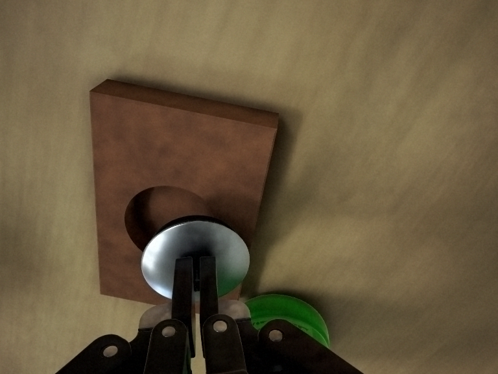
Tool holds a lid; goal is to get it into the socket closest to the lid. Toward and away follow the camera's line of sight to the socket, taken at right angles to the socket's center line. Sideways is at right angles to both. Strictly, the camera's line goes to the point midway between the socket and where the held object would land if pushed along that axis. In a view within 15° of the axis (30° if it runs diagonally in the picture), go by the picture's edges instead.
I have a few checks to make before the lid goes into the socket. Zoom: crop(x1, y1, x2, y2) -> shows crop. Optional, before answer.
crop(110, 104, 380, 374)
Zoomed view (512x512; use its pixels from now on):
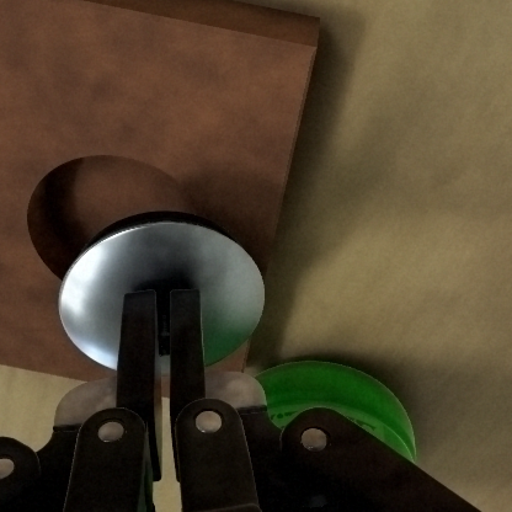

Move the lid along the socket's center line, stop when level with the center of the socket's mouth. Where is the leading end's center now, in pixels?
[175, 245]

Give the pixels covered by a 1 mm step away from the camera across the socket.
2.8

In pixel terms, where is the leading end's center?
[163, 282]

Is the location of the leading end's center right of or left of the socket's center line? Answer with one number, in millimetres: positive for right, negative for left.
15.1

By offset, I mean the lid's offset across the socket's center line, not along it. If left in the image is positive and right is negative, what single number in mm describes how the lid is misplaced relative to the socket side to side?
-15.1 mm

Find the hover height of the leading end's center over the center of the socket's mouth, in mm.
15.5 mm

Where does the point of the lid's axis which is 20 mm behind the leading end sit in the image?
[164, 339]

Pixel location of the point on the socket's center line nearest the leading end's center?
[103, 272]

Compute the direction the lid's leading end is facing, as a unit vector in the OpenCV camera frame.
[-0.13, -0.52, 0.84]

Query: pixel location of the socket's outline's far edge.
[97, 300]

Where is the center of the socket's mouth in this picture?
[119, 236]
